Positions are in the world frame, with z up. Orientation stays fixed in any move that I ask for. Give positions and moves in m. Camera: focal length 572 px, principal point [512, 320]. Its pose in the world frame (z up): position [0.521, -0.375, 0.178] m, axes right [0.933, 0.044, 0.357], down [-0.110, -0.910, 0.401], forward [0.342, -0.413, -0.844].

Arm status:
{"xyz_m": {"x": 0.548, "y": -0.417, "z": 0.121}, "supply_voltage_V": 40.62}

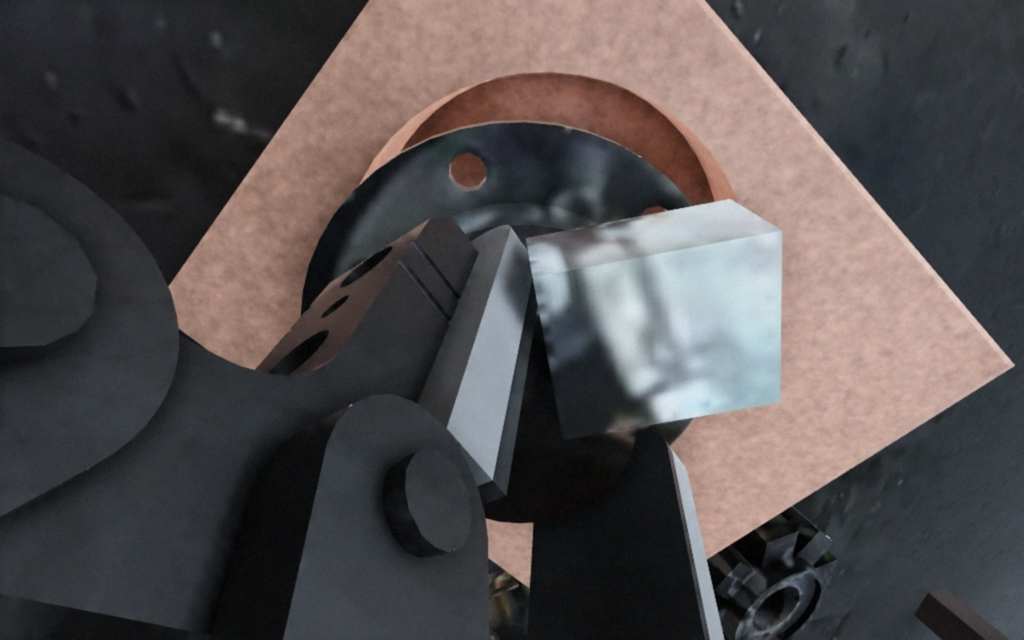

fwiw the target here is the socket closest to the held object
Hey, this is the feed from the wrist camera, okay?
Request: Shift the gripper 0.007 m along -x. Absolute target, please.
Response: {"x": 0.541, "y": -0.417, "z": 0.121}
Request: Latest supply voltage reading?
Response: 40.62 V
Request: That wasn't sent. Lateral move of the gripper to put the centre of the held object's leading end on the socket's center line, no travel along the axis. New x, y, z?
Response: {"x": 0.551, "y": -0.413, "z": 0.122}
